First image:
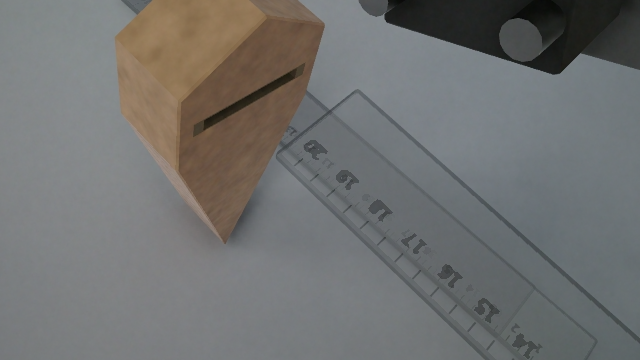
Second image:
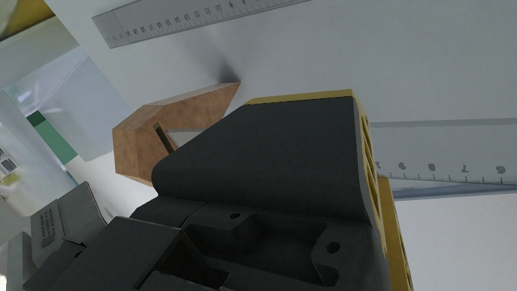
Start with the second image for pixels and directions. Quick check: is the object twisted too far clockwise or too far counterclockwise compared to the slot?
counterclockwise

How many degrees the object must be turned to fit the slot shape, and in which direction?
7.8° clockwise

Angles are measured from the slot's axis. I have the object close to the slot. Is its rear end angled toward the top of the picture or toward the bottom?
Top

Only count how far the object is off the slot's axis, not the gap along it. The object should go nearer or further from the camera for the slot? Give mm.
Further, 6.4 mm.

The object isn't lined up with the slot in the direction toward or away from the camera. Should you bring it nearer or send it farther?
Farther

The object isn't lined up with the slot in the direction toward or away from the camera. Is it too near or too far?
Too near
